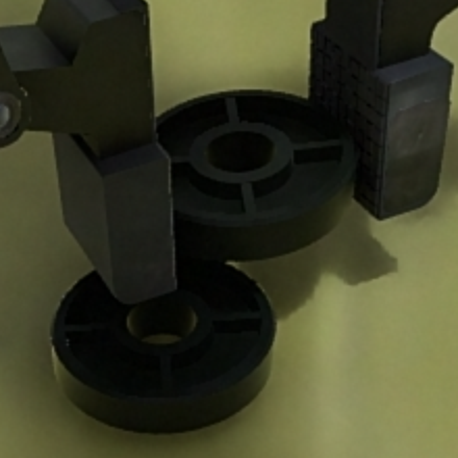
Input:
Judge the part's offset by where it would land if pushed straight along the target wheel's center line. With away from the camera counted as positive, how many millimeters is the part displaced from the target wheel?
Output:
16.6 mm
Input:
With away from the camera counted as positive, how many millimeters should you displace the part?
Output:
-16.6 mm
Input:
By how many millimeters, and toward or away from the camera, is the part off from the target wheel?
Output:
16.6 mm away from the camera.
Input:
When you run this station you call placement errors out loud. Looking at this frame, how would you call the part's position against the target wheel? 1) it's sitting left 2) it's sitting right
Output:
2
